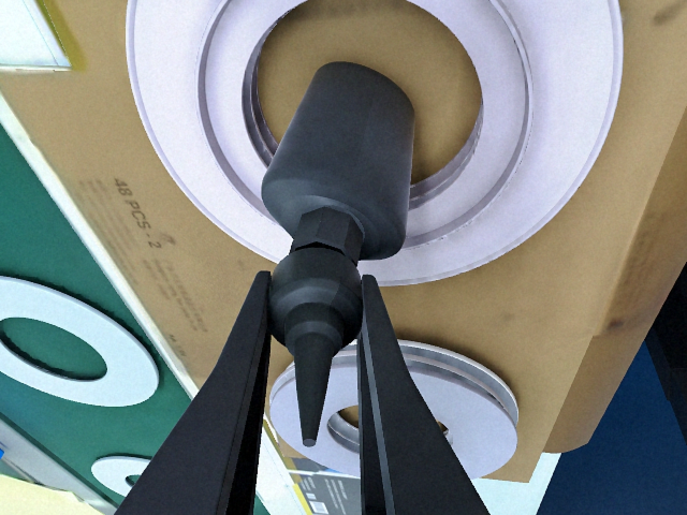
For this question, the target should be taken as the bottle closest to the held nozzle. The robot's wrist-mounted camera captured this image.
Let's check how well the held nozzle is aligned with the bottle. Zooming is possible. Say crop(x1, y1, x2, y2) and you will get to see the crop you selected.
crop(120, 185, 450, 515)
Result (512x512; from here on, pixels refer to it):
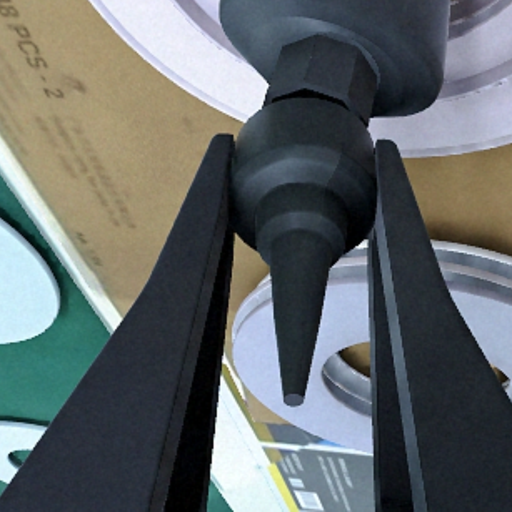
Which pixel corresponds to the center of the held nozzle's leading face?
[304, 156]
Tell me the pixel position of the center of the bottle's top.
[311, 124]
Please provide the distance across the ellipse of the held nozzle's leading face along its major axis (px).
141
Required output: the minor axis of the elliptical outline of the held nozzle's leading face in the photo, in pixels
113
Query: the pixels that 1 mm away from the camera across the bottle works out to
3.7
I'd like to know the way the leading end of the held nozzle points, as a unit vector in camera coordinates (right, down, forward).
[-0.02, -0.54, 0.84]
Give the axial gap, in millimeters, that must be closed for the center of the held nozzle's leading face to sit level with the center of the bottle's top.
4 mm
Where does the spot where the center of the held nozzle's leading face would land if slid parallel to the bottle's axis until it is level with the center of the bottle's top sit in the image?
[309, 140]
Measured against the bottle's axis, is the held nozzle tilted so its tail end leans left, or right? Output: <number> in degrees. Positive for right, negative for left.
7
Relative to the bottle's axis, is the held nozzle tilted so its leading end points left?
Yes
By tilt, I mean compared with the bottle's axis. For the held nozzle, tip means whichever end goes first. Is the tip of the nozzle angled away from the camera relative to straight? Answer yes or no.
yes
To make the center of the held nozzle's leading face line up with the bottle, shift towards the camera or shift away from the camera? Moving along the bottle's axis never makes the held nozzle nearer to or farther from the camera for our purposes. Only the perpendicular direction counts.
Towards
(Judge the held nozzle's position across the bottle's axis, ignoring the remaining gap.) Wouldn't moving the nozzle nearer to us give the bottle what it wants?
Yes
